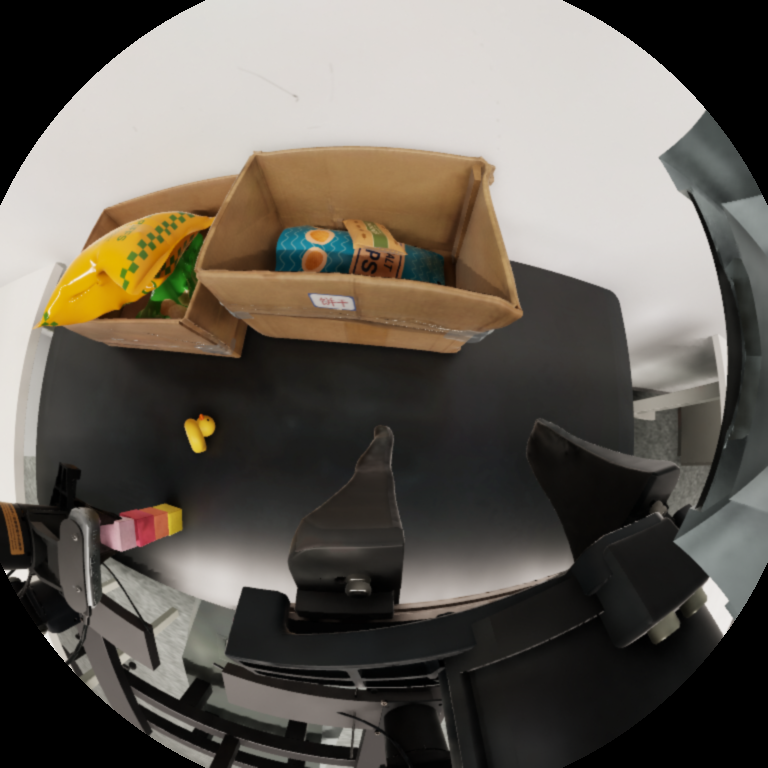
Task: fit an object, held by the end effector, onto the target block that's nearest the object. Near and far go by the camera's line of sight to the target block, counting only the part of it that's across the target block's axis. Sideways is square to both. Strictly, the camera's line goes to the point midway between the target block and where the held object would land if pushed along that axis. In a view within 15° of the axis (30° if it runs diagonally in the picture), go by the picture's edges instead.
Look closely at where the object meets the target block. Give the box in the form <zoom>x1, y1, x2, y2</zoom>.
<zoom>70, 470, 170, 570</zoom>
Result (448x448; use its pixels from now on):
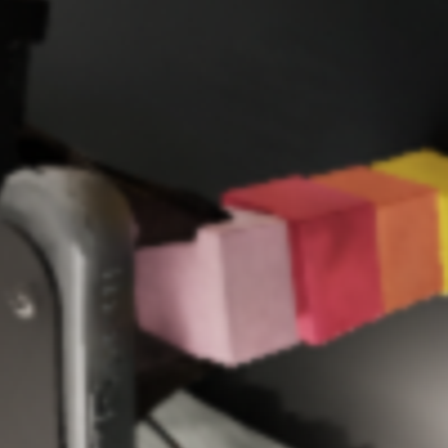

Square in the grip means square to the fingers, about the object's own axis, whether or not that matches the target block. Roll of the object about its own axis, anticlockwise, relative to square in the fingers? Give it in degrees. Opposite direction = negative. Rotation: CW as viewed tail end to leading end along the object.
11

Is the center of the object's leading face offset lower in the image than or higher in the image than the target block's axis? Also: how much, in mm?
Higher, 0.8 mm

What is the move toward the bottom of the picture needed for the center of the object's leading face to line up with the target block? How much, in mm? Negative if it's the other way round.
0.8

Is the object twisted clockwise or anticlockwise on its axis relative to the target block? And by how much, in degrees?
Anticlockwise, 5°

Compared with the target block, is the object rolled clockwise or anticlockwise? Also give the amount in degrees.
Anticlockwise, 5°

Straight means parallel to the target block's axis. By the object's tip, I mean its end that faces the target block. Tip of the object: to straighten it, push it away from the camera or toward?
Toward

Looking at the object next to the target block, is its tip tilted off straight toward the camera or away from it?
Its tip is tilted off away from the camera.

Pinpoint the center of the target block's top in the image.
(265, 268)

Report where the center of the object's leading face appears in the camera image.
(247, 271)

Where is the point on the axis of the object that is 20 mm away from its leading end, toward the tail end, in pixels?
(206, 281)

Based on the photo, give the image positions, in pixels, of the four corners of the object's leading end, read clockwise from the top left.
(197, 200), (288, 219), (300, 344), (209, 322)

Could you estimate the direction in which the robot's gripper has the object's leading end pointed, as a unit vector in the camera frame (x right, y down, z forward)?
[-0.21, 0.29, 0.93]

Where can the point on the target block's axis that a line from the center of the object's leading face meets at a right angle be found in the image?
(247, 274)

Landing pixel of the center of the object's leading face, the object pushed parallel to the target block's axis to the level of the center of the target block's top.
(265, 266)
